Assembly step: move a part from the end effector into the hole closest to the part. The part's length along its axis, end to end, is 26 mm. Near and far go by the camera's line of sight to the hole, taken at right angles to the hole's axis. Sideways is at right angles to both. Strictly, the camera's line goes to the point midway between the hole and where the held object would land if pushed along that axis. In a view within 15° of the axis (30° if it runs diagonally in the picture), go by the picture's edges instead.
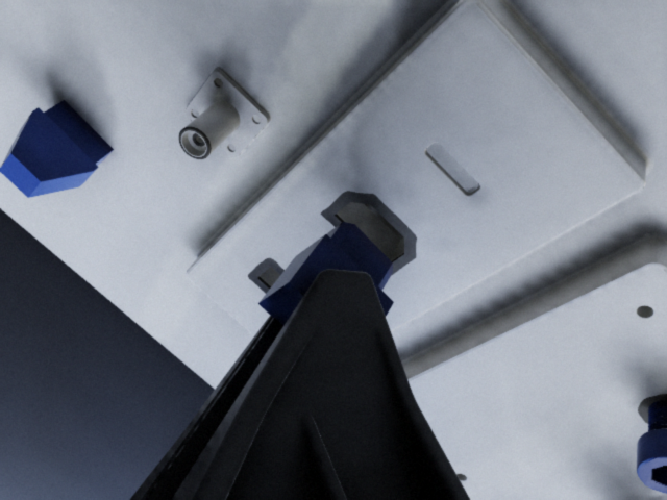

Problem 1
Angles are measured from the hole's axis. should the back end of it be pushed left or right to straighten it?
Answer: right
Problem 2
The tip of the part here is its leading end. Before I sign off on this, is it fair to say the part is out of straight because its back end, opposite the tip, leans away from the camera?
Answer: Yes
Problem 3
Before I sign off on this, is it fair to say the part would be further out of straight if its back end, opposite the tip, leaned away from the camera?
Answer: Yes
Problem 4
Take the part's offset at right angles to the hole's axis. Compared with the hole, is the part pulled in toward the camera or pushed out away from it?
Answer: Pulled in
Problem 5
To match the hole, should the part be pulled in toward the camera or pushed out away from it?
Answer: Pushed out
